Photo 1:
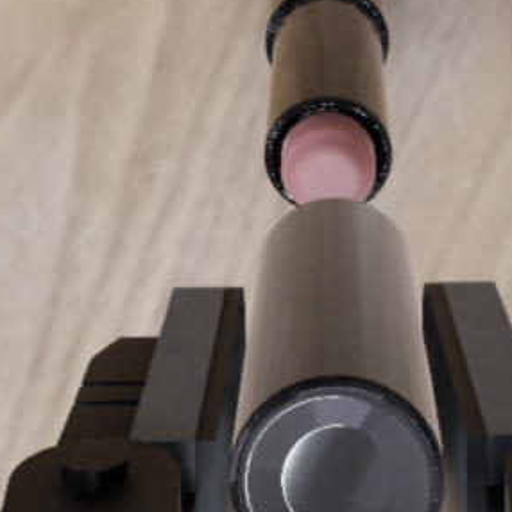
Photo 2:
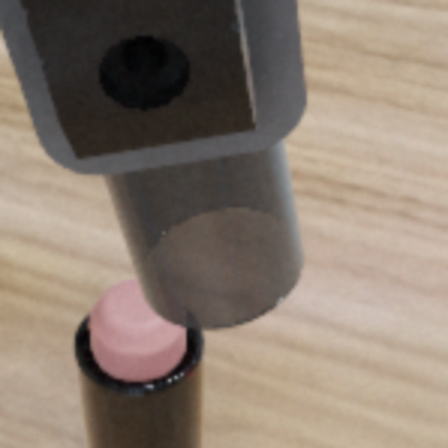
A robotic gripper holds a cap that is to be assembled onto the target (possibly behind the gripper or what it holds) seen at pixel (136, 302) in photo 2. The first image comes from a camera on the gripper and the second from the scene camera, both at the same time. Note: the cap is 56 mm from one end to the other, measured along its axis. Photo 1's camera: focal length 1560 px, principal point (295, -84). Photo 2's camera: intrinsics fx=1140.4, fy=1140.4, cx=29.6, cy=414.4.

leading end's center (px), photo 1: (335, 274)
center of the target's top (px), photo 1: (328, 181)
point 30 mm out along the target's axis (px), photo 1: (329, 308)
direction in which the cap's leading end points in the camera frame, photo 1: [0.02, -0.08, 1.00]
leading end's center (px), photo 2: (220, 266)
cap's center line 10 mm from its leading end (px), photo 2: (204, 203)
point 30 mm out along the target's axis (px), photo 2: (123, 95)
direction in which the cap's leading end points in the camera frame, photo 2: [0.30, 0.57, 0.76]
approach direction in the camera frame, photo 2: [0.11, 0.59, 0.80]
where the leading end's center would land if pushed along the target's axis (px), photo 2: (219, 296)
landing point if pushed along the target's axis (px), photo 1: (335, 254)

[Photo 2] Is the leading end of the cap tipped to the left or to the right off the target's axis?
right
